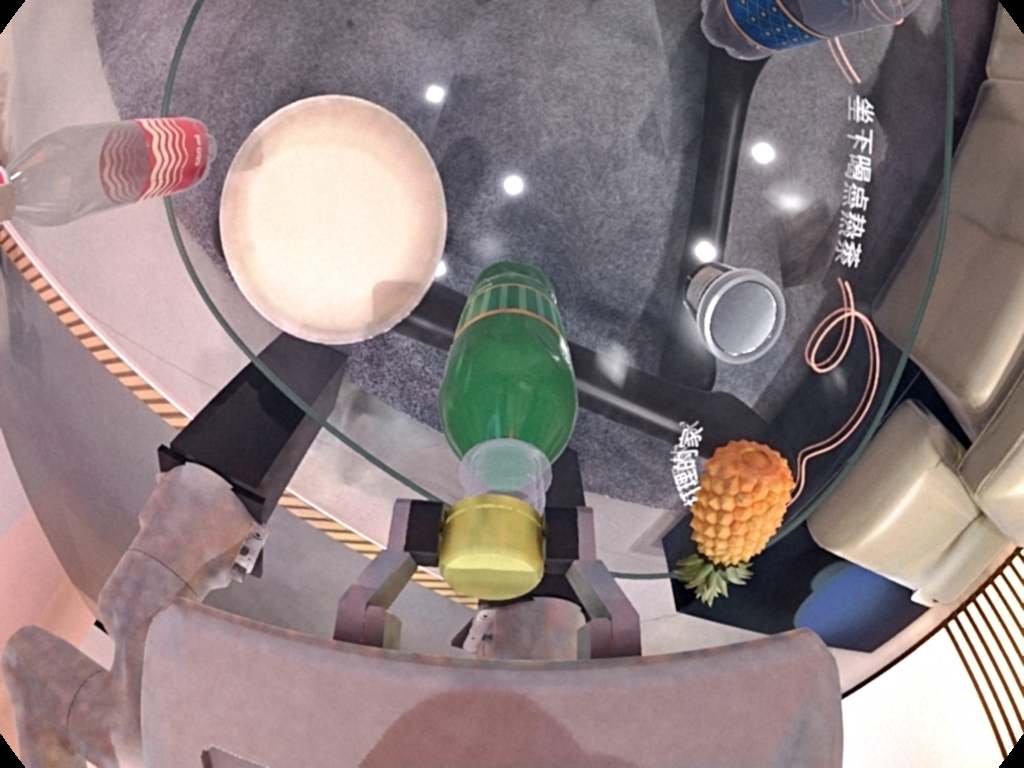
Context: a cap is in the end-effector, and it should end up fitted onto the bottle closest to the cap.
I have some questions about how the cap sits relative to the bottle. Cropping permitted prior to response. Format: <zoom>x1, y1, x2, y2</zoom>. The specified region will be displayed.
<zoom>390, 420, 590, 620</zoom>
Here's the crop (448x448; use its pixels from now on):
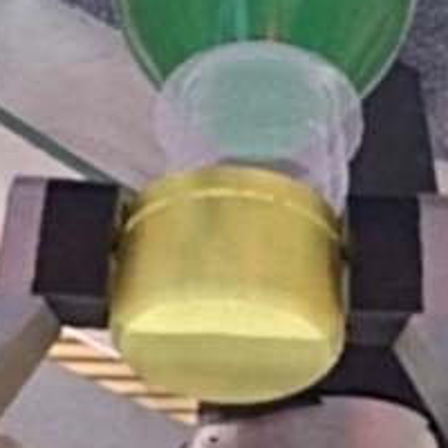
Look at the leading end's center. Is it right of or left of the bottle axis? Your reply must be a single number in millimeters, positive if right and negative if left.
-3.1
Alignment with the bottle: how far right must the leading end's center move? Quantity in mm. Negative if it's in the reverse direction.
3.1
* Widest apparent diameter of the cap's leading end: 221 px
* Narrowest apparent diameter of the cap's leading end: 131 px
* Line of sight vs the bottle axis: 47°
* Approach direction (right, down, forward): [0.01, -0.50, 0.87]
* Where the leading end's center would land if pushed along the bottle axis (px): (233, 206)
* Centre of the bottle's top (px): (255, 206)
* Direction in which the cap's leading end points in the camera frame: [0.02, -0.56, 0.83]
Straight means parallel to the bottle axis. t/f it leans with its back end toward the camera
false
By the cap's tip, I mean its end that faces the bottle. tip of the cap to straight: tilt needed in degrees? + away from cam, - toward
+4°
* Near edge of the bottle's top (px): (259, 142)
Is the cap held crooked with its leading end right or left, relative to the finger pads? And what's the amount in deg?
0°
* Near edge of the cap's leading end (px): (234, 166)
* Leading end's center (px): (231, 238)
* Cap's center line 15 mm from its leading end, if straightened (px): (227, 323)
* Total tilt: 4°
